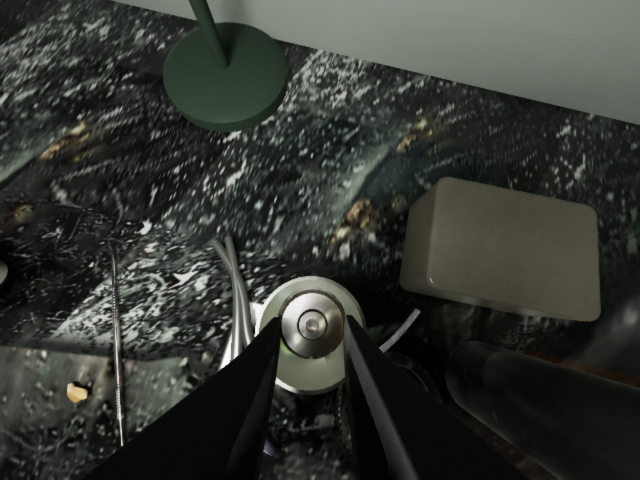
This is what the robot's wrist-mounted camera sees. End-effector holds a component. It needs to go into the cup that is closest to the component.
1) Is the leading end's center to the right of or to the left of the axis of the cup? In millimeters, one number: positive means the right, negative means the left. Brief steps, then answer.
Leading end at (312, 322), cup at (311, 332)
Gap along the axis ≈ 16.1 mm
Pushed straight in, it lands at (312, 318)
Its miss has a component of 1.3 px to the right
Scale that way ≈ 1.86 px/mm
Offset = 1.3 / 1.86 = 0.7 mm
Answer: 0.7

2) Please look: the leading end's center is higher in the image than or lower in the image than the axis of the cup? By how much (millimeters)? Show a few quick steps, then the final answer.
Leading end at (312, 322), cup at (311, 332)
Gap along the axis ≈ 16.1 mm
Pushed straight in, it lands at (312, 318)
Its miss has a component of 13.7 px toward the top of the picture
Scale that way ≈ 1.95 px/mm
Offset = 13.7 / 1.95 = 7.0 mm
Answer: Higher, 7.0 mm

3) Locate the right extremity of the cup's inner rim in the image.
(363, 332)

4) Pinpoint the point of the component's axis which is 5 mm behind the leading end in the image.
(312, 324)

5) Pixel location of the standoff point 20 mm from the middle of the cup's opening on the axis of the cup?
(310, 339)

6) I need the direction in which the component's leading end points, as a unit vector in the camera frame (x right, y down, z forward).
[-0.02, 0.12, 0.99]
